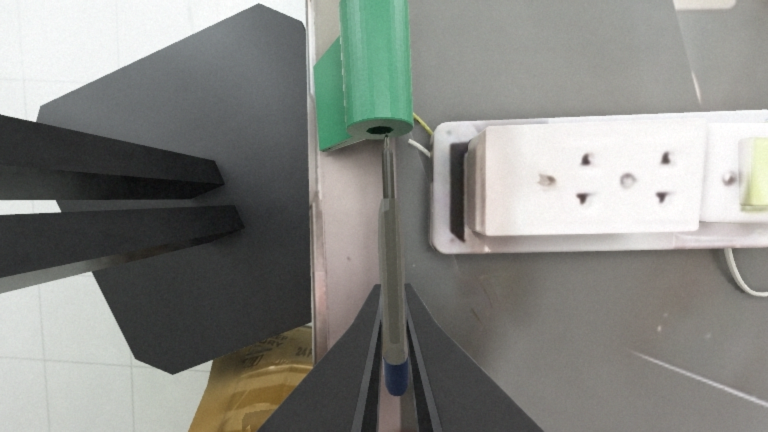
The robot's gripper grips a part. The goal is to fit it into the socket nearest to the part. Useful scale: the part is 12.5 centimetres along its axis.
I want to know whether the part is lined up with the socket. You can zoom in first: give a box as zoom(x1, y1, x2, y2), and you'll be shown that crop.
zoom(340, 110, 440, 210)
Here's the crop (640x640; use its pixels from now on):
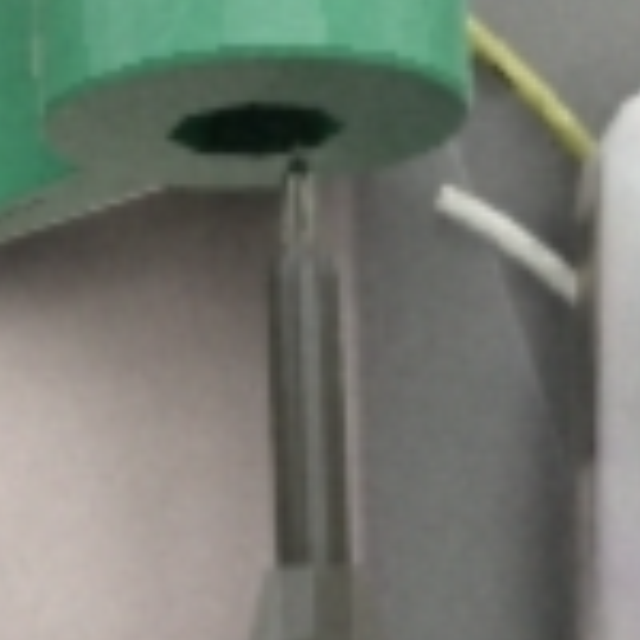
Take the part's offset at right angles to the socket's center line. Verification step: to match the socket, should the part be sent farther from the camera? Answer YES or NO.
YES
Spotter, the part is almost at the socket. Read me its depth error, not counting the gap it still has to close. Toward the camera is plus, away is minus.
+3.4 mm
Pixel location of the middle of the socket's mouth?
[256, 131]
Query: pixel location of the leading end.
[296, 145]
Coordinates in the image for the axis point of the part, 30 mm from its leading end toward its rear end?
[313, 565]
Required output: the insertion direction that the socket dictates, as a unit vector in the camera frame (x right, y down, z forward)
[-0.05, -1.00, -0.08]
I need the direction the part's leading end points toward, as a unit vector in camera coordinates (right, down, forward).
[-0.04, -1.00, -0.08]
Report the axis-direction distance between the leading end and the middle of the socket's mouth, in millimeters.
2.1 mm
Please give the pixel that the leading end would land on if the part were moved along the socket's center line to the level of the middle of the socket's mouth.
[295, 114]
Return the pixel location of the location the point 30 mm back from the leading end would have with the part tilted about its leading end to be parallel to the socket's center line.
[318, 565]
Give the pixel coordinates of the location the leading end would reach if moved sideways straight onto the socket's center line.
[257, 160]
